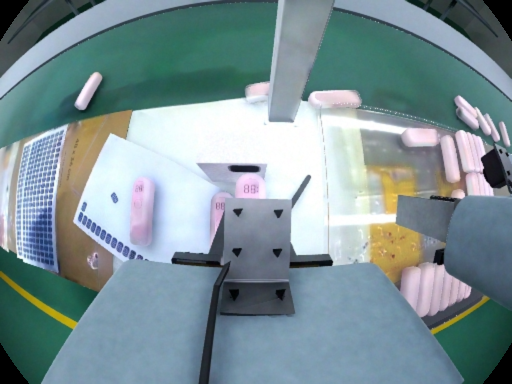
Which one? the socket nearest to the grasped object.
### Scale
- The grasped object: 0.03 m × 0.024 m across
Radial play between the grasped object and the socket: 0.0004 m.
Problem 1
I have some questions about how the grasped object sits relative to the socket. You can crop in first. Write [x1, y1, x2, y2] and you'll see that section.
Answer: [210, 130, 310, 230]
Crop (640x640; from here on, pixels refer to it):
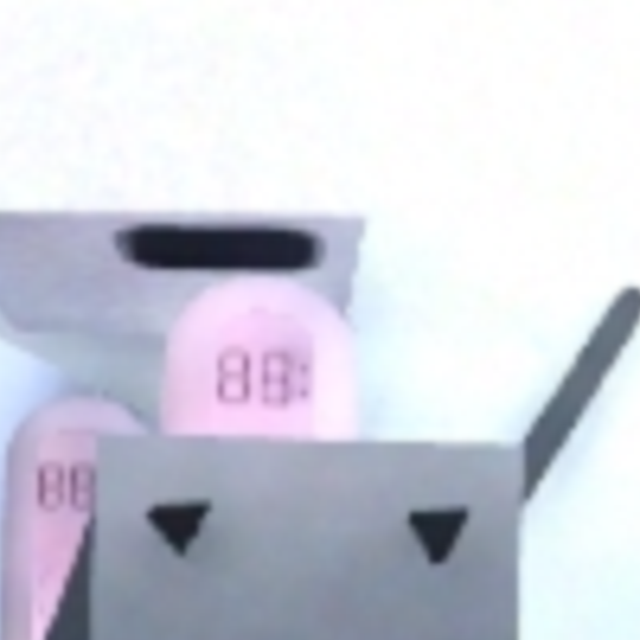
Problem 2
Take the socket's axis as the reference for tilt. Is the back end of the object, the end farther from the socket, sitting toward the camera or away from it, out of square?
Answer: Toward the camera
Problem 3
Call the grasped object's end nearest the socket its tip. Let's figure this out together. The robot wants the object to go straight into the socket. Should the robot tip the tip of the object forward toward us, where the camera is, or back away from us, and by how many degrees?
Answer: Forward toward us, 8 degrees.
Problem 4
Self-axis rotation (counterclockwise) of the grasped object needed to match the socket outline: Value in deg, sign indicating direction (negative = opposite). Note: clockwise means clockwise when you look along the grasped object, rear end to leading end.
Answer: 5
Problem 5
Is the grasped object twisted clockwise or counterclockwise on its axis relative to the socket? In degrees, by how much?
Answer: 5° clockwise
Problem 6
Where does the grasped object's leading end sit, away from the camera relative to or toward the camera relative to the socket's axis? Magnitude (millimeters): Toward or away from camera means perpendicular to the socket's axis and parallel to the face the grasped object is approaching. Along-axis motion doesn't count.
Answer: Can't tell exactly from this view: probably between 13 mm toward and 4 mm away. A closer look or another angle would help.
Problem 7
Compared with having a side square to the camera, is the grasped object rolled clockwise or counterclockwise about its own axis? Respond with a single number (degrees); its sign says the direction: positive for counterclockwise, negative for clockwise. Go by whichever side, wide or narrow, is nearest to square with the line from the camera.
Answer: -3
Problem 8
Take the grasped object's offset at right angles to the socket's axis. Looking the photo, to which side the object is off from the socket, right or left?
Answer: Right
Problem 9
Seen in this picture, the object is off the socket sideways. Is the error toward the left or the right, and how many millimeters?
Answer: Toward the right, 7 mm
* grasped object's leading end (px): (260, 293)
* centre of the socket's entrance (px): (220, 250)
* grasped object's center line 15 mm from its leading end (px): (258, 381)
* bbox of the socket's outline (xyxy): [123, 227, 313, 270]
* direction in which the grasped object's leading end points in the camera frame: [0.02, -0.95, 0.30]
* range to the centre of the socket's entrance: 21.8 cm
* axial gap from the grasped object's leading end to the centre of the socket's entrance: 8 mm
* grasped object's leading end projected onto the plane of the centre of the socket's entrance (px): (262, 248)
